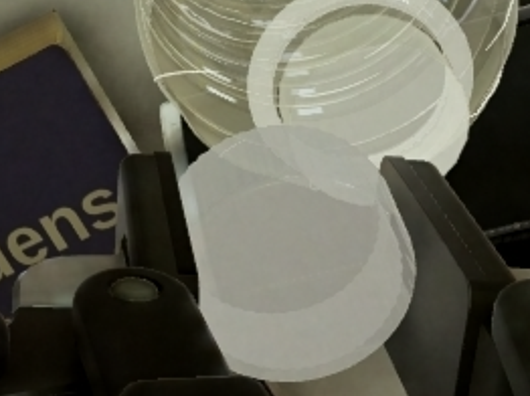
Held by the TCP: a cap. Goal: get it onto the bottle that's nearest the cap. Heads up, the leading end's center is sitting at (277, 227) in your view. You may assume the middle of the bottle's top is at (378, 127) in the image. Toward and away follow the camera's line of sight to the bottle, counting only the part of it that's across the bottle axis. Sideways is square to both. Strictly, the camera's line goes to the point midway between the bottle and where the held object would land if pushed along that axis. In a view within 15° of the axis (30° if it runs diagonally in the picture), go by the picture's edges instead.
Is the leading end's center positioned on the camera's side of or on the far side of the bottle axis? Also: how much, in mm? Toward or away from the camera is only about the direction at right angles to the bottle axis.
far side, 2.4 mm
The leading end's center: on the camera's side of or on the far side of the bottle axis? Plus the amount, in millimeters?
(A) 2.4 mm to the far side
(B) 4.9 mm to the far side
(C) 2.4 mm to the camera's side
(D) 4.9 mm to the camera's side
A
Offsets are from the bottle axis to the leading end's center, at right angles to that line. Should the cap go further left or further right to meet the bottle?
right
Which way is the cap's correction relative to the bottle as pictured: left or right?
Right
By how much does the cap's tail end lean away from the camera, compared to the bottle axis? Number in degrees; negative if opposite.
1
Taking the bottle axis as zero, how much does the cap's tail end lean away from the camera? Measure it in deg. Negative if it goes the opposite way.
1
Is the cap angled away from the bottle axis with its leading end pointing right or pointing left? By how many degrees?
left, 2 degrees
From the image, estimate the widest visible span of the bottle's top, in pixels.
185 px
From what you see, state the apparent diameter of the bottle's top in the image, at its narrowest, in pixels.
160 px
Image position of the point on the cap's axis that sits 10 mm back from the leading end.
(290, 269)
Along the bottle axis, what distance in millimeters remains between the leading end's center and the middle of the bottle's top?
13.6 mm
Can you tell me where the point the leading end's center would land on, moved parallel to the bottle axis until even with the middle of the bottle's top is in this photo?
(266, 178)
